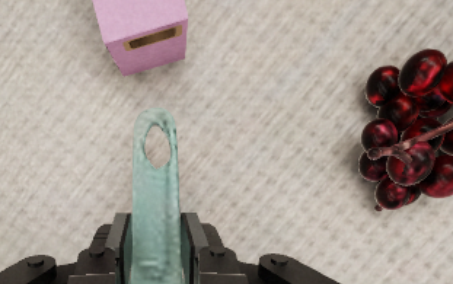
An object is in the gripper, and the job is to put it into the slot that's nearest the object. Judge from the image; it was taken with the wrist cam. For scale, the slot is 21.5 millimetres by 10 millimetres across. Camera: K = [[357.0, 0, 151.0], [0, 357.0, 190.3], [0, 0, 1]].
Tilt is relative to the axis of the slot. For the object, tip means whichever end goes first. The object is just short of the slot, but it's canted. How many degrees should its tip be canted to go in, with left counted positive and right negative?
+14°
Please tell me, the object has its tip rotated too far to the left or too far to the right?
Too far to the right.
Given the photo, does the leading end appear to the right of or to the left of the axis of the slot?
left
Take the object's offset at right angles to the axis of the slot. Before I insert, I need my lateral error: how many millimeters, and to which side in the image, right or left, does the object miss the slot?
6.8 mm, left
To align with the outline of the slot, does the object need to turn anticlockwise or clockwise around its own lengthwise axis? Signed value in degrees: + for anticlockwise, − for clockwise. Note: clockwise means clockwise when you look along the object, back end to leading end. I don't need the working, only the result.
4
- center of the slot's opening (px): (152, 38)
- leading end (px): (155, 108)
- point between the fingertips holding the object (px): (156, 239)
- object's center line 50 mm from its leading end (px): (156, 221)
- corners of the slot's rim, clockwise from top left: (128, 41), (176, 27), (176, 35), (131, 49)
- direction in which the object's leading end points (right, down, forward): [-0.01, -1.00, -0.04]
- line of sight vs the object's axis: 79°
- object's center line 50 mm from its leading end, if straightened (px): (183, 217)
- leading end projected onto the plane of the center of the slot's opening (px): (137, 40)
